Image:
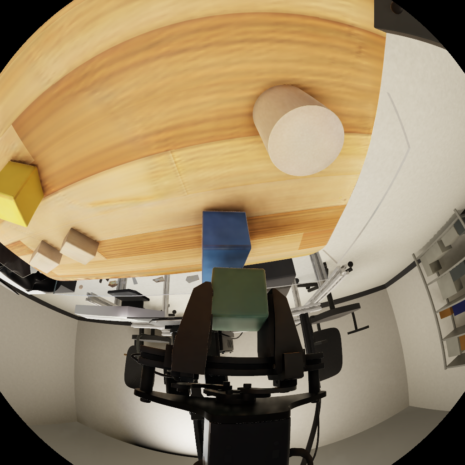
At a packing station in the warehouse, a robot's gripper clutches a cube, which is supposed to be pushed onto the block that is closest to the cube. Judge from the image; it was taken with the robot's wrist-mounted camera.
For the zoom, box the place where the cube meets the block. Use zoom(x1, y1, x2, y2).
zoom(170, 210, 340, 380)
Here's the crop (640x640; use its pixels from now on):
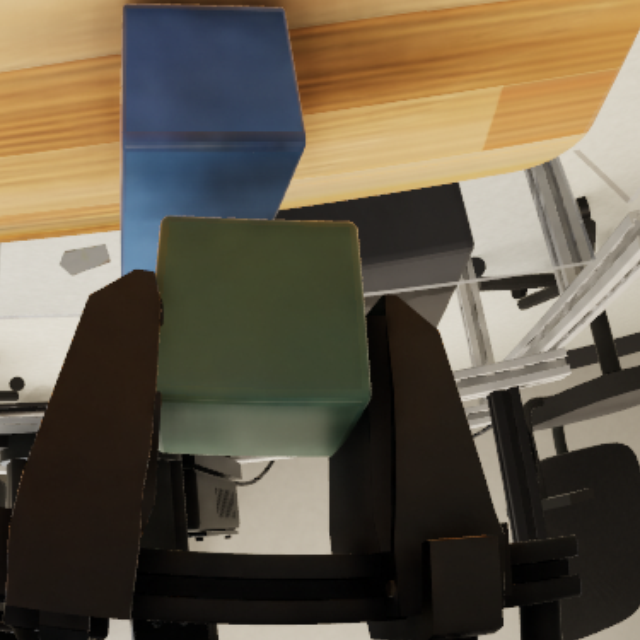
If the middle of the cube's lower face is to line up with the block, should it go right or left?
Left
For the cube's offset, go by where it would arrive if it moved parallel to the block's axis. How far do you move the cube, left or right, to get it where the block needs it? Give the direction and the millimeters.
9 mm left
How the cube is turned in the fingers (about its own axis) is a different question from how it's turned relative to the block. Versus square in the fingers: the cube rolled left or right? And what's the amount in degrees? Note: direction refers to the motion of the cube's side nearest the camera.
Left, 7 deg
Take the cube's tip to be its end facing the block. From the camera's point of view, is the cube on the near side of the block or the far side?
The near side.
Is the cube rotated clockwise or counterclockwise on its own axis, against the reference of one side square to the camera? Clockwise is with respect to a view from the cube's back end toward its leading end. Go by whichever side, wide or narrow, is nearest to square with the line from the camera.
Clockwise
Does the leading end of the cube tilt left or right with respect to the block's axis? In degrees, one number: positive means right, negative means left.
6
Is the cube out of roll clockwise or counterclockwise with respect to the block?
Counterclockwise
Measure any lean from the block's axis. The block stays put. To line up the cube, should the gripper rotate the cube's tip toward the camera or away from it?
Rotate the tip 9° toward the camera.
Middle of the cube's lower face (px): [254, 263]
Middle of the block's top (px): [198, 227]
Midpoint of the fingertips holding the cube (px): [254, 324]
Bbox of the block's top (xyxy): [120, 144, 309, 284]
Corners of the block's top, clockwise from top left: [120, 145], [309, 144], [249, 281], [120, 284]
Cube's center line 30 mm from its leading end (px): [252, 433]
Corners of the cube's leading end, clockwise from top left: [160, 210], [358, 217], [331, 304], [168, 299]
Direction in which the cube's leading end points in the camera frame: [0.02, -0.71, 0.70]
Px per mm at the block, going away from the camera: 2.2
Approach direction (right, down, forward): [-0.09, -0.81, 0.58]
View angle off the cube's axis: 59 deg
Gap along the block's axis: 12 mm
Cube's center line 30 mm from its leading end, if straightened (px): [273, 439]
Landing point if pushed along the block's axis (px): [247, 200]
